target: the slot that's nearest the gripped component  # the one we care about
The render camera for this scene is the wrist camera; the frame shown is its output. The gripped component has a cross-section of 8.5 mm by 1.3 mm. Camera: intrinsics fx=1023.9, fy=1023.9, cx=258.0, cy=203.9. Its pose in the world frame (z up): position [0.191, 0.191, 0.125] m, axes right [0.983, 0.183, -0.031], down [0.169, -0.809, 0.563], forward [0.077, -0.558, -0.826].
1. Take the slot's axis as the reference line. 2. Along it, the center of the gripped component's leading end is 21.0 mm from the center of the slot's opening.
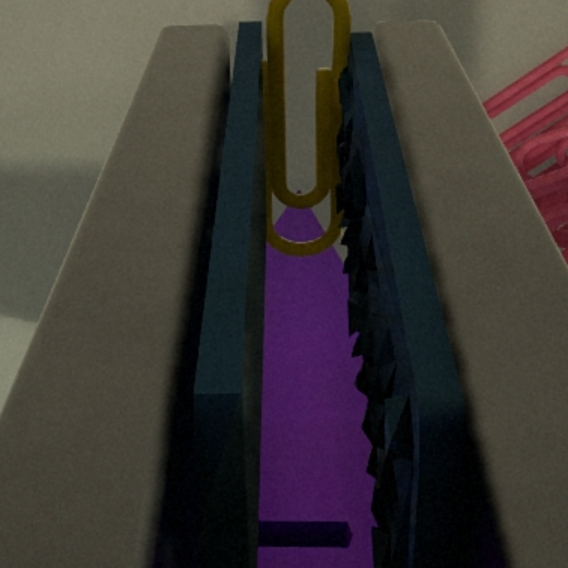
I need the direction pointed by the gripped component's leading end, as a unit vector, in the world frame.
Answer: [0.21, -0.98, -0.05]
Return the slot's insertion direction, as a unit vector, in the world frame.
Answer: [0.20, -0.98, 0.00]
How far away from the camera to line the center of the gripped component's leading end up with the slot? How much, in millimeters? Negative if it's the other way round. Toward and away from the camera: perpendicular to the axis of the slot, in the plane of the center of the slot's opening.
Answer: -17
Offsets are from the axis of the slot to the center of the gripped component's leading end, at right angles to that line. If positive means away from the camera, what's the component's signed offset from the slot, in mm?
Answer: +17 mm
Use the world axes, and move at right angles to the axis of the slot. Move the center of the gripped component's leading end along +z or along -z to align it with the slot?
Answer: +z
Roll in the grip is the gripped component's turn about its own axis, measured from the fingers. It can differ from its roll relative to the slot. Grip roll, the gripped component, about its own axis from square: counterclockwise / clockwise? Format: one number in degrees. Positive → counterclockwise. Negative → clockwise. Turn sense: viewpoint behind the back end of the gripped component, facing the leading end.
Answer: 0
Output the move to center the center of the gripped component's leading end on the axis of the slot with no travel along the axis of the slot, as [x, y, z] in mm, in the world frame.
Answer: [-0.2, 0.0, 16.9]
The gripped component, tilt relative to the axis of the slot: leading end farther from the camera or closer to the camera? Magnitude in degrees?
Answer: Farther, 3 degrees
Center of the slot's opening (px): (299, 533)
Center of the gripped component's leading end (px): (301, 255)
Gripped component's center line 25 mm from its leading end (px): (300, 27)
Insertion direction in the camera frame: [0.02, 0.83, 0.56]
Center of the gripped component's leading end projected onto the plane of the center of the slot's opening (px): (300, 407)
